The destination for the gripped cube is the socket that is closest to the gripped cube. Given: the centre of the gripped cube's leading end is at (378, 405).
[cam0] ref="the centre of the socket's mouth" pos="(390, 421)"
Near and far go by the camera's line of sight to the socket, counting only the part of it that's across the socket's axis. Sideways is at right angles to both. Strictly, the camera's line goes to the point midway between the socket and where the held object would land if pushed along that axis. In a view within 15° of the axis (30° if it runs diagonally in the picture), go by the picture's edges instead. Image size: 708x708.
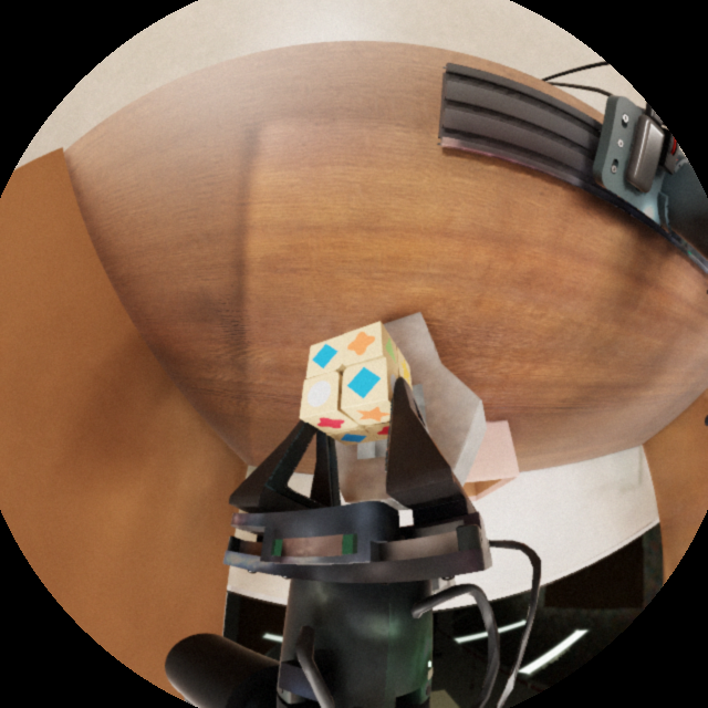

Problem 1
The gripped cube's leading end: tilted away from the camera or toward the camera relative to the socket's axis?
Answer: Away
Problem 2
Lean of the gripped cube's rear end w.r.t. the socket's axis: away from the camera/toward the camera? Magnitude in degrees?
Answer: Toward, 4°
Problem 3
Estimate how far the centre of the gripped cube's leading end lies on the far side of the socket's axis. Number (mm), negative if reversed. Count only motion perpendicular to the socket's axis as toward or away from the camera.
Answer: 2.4
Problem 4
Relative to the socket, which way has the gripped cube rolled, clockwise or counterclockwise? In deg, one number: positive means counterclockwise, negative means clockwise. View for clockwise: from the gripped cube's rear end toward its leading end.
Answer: 1
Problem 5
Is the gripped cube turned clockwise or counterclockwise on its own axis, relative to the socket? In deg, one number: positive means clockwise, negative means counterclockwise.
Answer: -1
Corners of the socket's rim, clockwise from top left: (360, 398), (422, 383), (428, 448), (356, 459)
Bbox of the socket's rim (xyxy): [356, 383, 428, 459]
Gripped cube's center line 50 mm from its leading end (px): (340, 368)
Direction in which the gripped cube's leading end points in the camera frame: [0.47, 0.54, 0.70]
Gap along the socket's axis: 19.9 mm
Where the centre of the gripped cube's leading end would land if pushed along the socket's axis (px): (389, 418)
